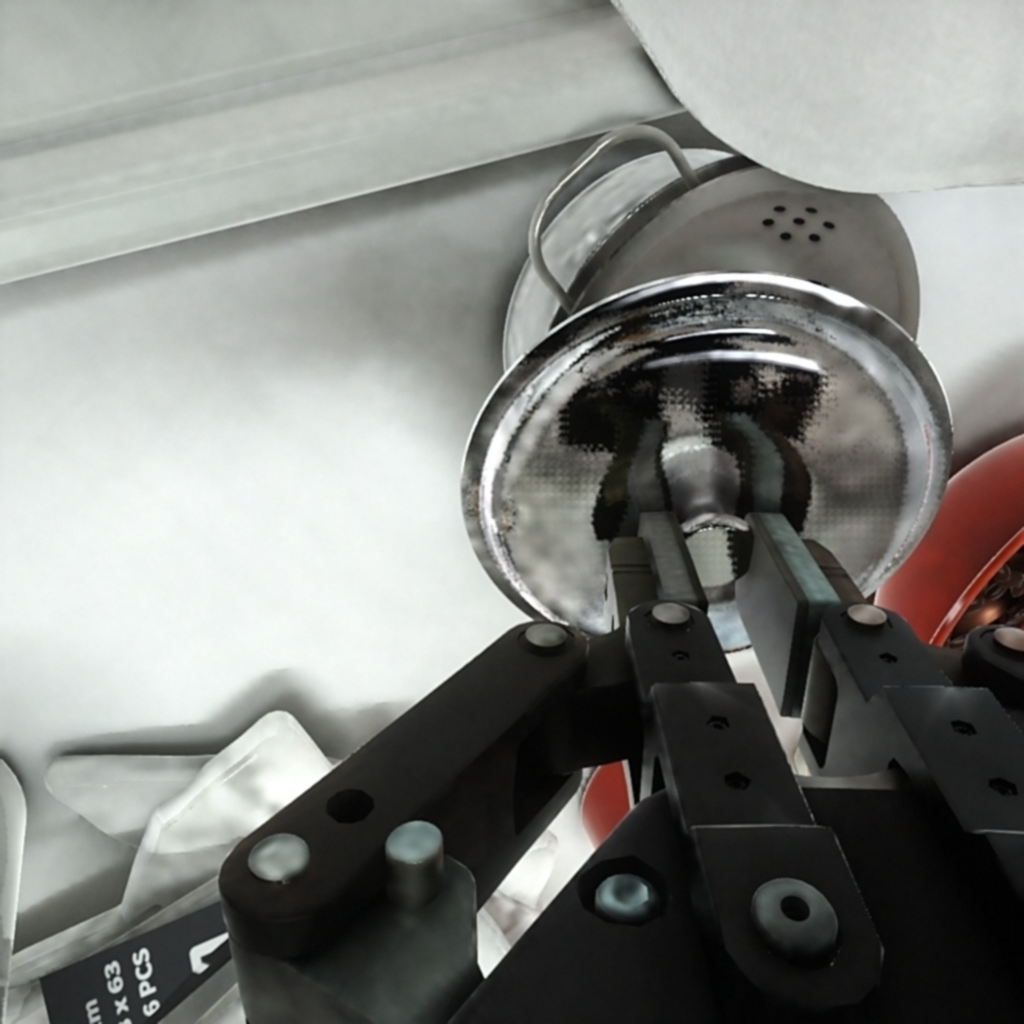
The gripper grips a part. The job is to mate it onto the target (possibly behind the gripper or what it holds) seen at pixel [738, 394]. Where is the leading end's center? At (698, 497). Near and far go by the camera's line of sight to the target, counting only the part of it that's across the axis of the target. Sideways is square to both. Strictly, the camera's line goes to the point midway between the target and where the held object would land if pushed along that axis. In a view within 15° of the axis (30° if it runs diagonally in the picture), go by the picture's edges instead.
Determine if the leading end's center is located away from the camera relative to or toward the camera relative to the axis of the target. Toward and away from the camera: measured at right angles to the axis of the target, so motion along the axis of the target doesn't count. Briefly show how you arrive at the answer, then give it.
Leading end at (698, 497), target at (738, 394)
Gap along the axis ≈ 25.0 mm
Pushed straight on, it lands at (640, 440)
Its miss has a component of 42.9 px toward the camera
Scale that way ≈ 3.23 px/mm
Offset = 42.9 / 3.23 = 13.3 mm
=> toward
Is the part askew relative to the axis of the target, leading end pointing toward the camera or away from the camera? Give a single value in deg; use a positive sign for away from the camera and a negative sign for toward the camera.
13
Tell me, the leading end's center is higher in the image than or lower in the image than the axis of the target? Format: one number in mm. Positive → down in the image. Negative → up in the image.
22.1
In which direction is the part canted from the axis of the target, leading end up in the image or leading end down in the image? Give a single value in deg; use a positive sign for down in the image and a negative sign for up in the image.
-18
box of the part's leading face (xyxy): [460, 269, 949, 656]
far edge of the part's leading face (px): (827, 618)
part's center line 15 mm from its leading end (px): (710, 545)
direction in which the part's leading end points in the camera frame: [0.02, -0.63, 0.78]
